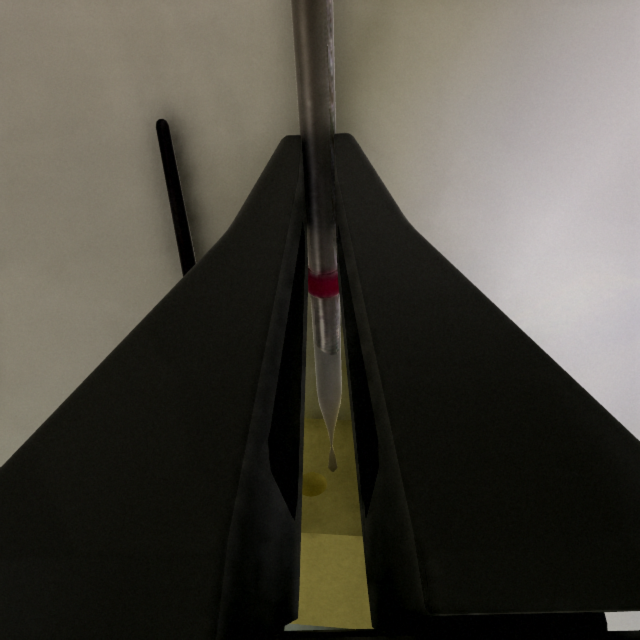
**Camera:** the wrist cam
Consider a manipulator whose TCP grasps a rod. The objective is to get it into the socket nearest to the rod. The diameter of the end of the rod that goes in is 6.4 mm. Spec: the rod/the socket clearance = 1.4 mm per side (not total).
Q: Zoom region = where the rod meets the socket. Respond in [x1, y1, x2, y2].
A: [240, 390, 400, 550]
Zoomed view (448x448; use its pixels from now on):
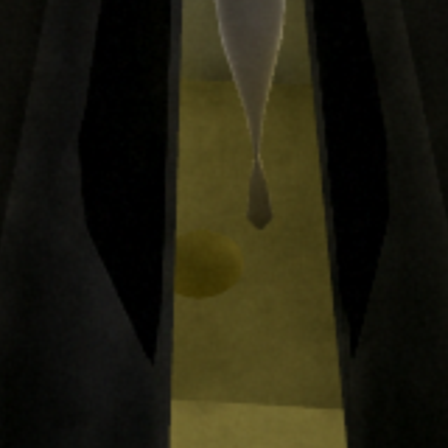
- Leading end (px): [260, 227]
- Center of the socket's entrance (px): [201, 263]
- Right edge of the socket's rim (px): [244, 261]
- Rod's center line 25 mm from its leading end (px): [253, 75]
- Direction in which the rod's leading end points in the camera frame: [0.04, 0.77, 0.64]
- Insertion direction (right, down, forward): [0.04, 0.85, 0.53]
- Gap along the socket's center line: 2.1 mm
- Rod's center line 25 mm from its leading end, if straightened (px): [253, 48]
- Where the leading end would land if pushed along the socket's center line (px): [260, 241]
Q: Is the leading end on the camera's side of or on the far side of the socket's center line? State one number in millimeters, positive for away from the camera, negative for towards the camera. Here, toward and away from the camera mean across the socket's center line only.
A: +2.6
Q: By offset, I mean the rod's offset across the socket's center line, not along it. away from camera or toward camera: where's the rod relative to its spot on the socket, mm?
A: away from camera, 2.6 mm
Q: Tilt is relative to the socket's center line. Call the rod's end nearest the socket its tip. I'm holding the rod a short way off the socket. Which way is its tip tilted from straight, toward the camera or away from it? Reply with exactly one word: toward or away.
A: away
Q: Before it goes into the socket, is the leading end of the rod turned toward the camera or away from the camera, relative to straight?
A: away
